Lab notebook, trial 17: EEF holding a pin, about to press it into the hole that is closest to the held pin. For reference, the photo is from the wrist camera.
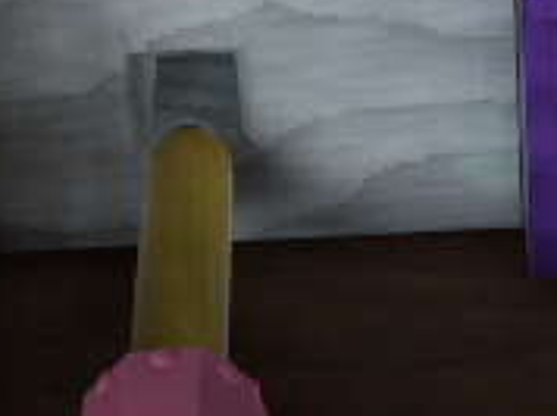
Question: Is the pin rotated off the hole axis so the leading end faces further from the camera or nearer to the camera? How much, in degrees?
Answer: Nearer, 0.6°
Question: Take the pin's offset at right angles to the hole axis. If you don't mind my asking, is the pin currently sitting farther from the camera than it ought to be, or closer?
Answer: farther
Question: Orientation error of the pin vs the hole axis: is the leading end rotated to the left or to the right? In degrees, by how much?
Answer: Left, 0.4°
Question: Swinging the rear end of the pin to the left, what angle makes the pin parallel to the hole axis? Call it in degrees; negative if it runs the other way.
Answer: 0.4
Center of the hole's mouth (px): [191, 102]
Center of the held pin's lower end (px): [190, 140]
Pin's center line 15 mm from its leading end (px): [183, 270]
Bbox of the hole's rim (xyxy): [130, 53, 251, 151]
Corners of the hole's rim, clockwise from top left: [130, 59], [242, 53], [251, 145], [141, 151]
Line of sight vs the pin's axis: 35.9°
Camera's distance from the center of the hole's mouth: 18.2 cm
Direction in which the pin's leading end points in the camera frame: [0.04, -0.49, 0.87]
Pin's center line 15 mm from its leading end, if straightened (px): [182, 268]
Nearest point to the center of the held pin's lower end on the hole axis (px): [190, 114]
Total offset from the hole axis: 2.3 mm
